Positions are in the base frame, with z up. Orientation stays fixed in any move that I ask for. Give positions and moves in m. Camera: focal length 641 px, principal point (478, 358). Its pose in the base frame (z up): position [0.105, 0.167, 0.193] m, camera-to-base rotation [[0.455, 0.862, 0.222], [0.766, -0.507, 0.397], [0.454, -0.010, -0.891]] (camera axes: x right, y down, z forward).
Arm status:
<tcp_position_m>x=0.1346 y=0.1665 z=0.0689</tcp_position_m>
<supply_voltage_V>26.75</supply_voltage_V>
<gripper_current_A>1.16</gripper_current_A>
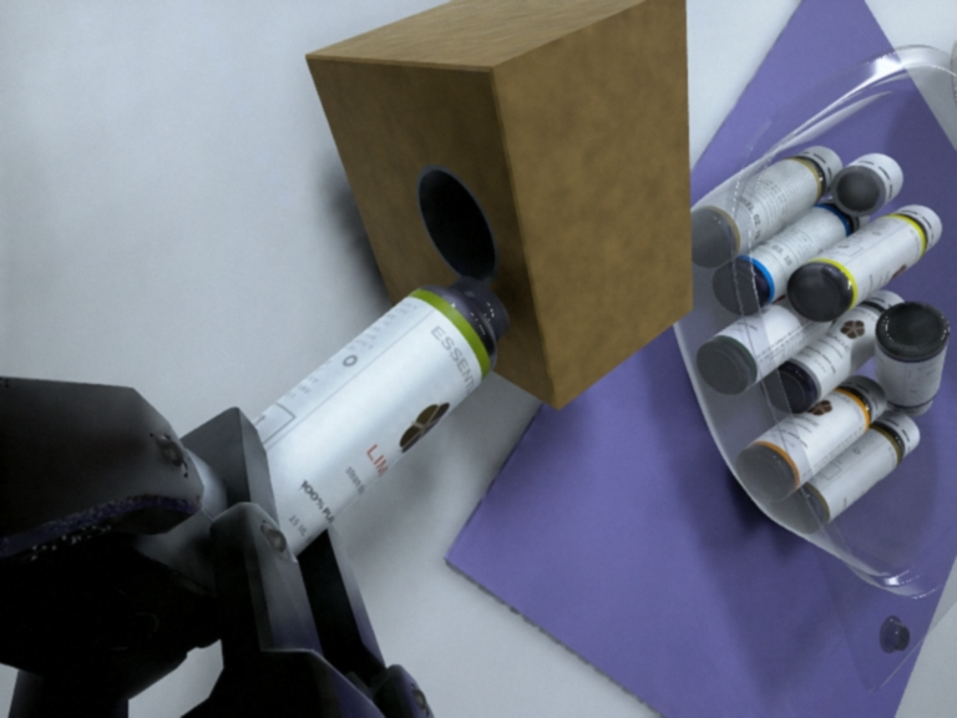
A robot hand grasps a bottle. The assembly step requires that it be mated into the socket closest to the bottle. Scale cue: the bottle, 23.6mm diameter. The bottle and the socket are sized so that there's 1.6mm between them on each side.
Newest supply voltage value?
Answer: 26.75 V
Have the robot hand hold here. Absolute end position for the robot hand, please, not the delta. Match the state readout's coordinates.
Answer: x=0.1346 y=0.1665 z=0.0689
